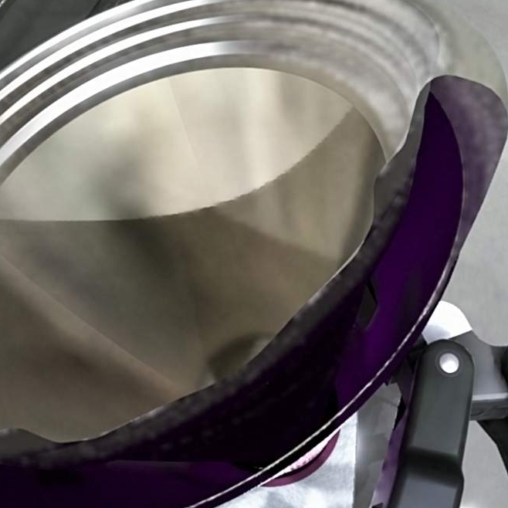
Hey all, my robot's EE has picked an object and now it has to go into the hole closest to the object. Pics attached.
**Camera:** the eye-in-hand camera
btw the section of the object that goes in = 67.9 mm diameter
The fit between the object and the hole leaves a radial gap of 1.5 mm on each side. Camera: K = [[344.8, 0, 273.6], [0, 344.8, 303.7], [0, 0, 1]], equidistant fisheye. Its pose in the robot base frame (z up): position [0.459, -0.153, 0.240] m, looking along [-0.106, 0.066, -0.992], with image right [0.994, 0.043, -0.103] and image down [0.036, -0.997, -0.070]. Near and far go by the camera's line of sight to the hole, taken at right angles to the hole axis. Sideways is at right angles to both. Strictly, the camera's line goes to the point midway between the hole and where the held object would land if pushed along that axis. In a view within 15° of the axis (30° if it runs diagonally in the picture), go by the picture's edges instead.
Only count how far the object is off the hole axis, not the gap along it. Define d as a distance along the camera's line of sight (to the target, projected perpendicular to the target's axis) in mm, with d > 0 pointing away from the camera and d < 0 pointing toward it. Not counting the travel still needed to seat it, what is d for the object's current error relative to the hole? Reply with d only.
-2.9

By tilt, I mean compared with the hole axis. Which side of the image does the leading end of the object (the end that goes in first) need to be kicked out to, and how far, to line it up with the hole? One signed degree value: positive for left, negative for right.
3°

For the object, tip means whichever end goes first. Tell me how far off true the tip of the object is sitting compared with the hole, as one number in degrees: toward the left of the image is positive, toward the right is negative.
-3°

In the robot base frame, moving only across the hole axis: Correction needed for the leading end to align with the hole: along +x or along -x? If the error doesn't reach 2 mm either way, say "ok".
-x

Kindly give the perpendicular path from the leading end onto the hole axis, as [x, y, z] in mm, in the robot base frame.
[-2.8, 1.4, -0.9]

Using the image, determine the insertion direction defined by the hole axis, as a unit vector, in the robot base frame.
[0.05, -0.49, -0.87]

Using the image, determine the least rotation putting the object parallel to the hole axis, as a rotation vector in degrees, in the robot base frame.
[-5, 0, 0]

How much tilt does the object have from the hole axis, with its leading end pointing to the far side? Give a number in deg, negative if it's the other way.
4

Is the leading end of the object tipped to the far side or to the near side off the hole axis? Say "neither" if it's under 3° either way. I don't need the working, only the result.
far side

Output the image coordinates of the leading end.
(268, 406)

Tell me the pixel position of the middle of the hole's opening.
(270, 417)

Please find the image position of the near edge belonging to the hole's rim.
(298, 472)

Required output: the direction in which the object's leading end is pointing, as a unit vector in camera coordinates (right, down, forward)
[0.13, 0.48, 0.87]

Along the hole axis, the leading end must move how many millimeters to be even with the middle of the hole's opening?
28.4 mm

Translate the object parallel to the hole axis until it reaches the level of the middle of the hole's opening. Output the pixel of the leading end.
(275, 420)
